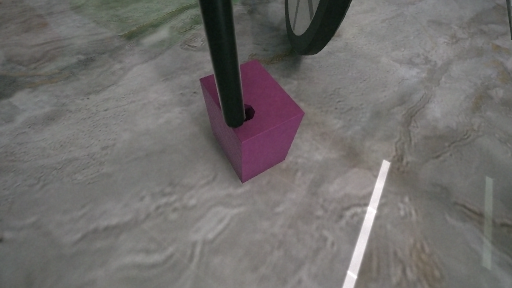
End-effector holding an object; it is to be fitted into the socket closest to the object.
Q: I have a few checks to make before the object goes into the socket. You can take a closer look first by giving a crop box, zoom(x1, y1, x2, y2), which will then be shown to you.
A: zoom(160, 30, 310, 180)
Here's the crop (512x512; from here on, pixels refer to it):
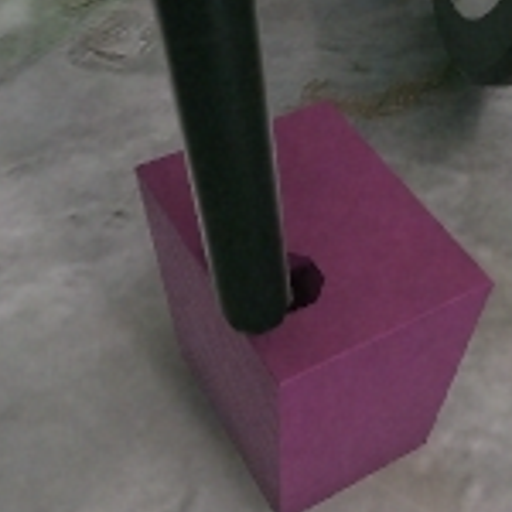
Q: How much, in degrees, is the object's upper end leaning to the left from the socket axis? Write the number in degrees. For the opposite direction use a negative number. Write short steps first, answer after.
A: Leading end at [257, 317]
30 mm back along its center line: [213, 49]
If it were straight, that would be at [243, 91]
The difference has a component of 32.5 px to the left
At about 12.26 px/mm, that's 32.5 / 12.26 = 2.7 mm
Its upper end leans asin(2.7 / 30) = 5° that way, so its leading end points to the right
Answer: 5
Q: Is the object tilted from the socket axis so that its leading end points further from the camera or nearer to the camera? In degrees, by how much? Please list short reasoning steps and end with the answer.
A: If it were straight, the object would be seen about 36° from end-on
It's seen about 50° from end-on
Its upper end leans 50 - 36 = 14° further from the camera, so its leading end points nearer to the camera
Answer: Nearer, 14 deg
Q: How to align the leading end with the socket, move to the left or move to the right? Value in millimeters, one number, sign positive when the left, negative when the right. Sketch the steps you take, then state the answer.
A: Leading end at [257, 317], socket at [285, 280]
Gap along the axis ≈ 1.0 mm
Pushed straight in, it lands at [257, 322]
Its miss has a component of 29.0 px to the left
Scale that way ≈ 8.2 px/mm
Offset = 29.0 / 8.2 = 3.5 mm
Answer: -3.5
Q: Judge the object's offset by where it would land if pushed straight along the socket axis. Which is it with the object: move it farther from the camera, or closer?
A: Move it farther from the camera, 6.3 mm.
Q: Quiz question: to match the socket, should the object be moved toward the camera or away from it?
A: Away from it
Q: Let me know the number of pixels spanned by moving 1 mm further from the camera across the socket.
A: 6.3
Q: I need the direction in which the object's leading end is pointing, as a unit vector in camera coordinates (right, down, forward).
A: [0.05, 0.68, 0.73]
